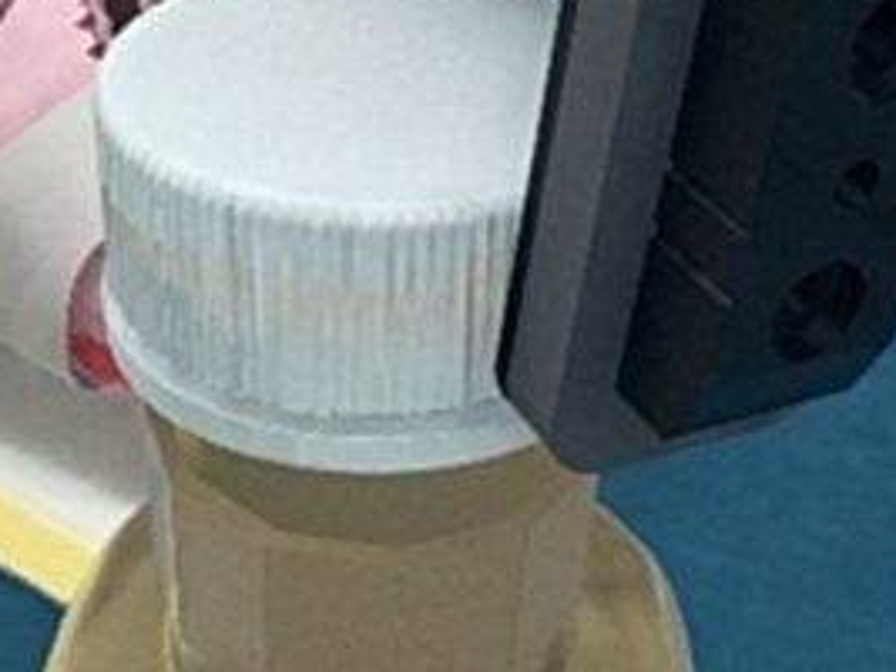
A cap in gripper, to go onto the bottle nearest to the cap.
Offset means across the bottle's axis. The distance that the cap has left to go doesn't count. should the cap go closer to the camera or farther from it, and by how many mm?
closer to the camera, 5.7 mm

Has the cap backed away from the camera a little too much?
Yes

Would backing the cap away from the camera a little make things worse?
Yes

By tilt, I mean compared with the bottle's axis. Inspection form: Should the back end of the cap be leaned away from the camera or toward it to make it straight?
The back end should be leaned 3° toward the camera.

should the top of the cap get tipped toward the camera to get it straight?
yes
